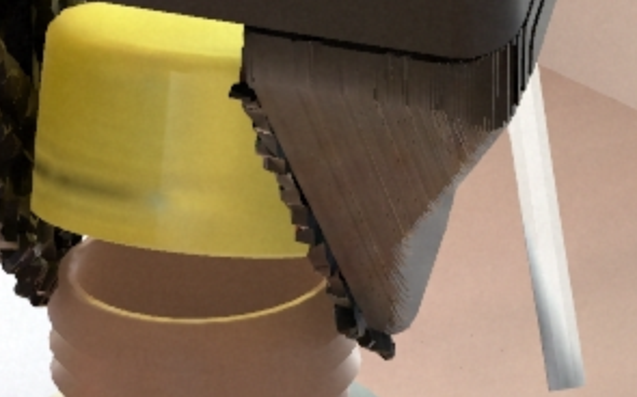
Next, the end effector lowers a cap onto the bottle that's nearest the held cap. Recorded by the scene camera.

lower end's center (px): [204, 219]
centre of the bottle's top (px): [201, 267]
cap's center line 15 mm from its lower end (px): [219, 48]
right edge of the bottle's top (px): [347, 261]
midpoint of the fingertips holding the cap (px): [227, 255]
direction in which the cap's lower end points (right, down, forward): [-0.07, 0.98, 0.17]
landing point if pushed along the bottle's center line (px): [207, 282]

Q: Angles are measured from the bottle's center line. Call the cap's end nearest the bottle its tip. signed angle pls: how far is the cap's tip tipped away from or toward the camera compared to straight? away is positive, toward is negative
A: -12°

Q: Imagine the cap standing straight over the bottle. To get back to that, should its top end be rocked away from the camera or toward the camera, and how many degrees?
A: Toward the camera, 12 degrees.

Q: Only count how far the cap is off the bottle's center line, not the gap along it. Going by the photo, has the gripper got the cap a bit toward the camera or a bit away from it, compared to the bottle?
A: A bit toward the camera, 3.4 mm.

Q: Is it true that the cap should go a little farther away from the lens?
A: Yes
